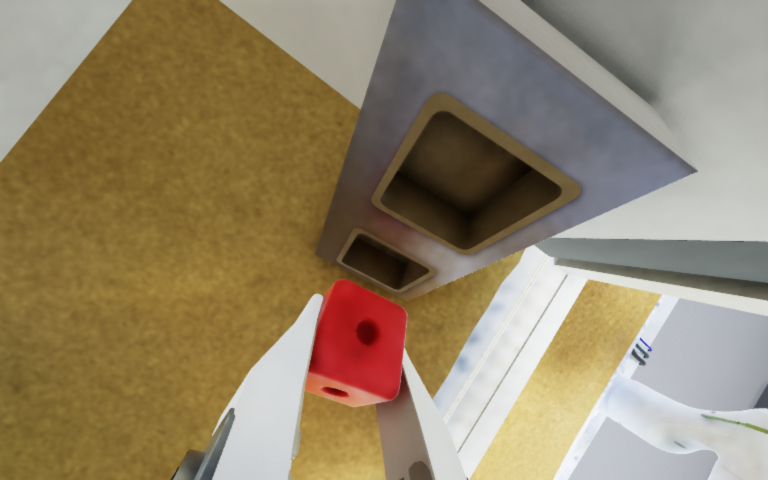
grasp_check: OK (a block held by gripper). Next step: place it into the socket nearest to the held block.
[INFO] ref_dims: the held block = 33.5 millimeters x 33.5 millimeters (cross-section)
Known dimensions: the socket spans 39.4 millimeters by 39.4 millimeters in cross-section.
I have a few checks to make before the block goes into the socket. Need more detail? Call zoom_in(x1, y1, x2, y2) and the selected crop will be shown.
zoom_in(220, 110, 540, 430)
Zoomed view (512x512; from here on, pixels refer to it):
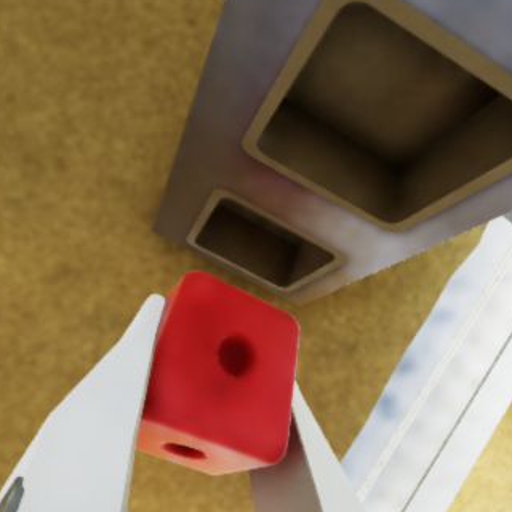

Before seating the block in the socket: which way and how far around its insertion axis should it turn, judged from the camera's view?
counterclockwise 5°

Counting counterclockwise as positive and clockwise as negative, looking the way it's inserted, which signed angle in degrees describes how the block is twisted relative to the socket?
-5°

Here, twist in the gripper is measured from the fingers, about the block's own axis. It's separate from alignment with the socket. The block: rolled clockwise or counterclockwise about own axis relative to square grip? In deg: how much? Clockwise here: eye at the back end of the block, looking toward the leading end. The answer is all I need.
Counterclockwise, 3 degrees

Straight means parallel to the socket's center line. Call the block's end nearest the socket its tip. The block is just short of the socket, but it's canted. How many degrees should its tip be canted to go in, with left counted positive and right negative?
-6°

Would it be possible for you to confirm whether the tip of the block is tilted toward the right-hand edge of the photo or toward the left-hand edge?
It is tilted toward the left-hand edge.

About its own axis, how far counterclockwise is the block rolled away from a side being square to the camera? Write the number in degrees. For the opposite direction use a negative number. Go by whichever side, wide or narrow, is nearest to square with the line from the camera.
-19

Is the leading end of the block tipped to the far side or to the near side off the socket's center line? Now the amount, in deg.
Far side, 13 degrees

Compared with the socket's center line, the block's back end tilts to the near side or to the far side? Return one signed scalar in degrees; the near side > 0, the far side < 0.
13

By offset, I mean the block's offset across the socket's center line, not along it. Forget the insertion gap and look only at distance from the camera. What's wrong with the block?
Too close to the camera.

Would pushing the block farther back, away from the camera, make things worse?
No
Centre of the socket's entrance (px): [258, 249]
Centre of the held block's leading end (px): [222, 314]
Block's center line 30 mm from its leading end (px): [189, 433]
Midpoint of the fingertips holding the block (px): [204, 350]
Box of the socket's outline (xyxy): [192, 194, 339, 289]
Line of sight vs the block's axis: 62 degrees
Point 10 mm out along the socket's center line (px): [248, 275]
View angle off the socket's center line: 63 degrees
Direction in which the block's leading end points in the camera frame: [0.17, -0.68, 0.71]
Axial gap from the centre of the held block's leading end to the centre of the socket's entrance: 26.4 mm
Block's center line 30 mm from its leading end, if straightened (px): [174, 431]
